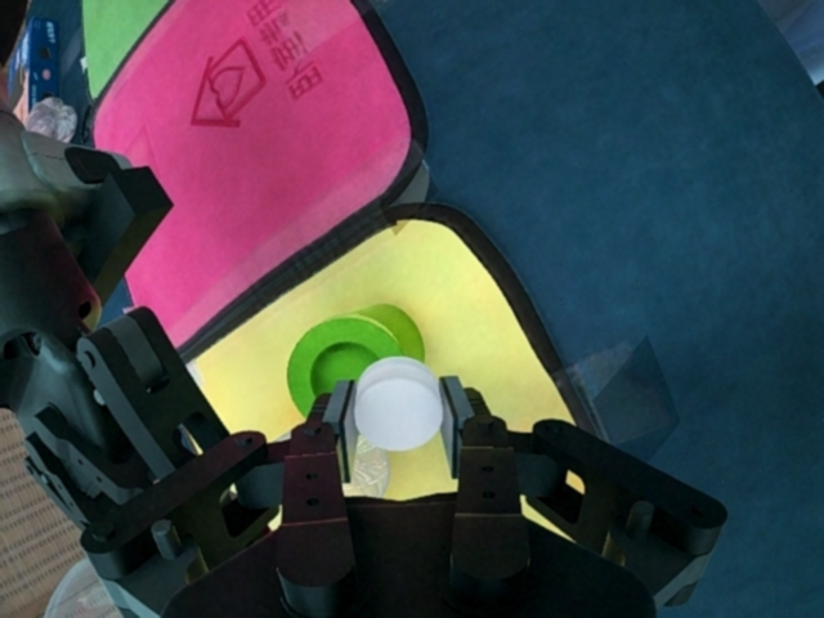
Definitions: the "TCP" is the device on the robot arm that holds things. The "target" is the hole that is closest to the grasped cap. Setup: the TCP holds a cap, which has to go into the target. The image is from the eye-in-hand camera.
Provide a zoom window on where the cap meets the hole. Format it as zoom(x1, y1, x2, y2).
zoom(280, 280, 530, 530)
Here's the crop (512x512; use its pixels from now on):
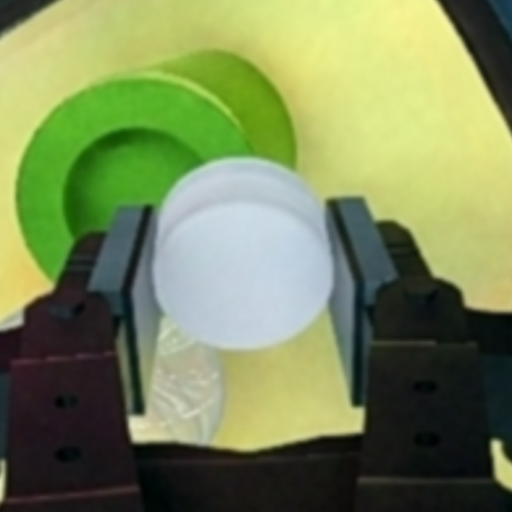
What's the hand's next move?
Swing the cap's tail end 3° right and 15° up in the image, pivoting on its leading end. Move the cap 2.03 cm left. Then guide it straight in.
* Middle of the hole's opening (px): [139, 203]
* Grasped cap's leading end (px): [241, 232]
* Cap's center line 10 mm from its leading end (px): [242, 261]
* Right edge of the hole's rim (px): [216, 202]
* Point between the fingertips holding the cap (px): [242, 264]
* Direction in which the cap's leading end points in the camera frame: [-0.05, -0.34, 0.94]
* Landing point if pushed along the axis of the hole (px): [232, 200]
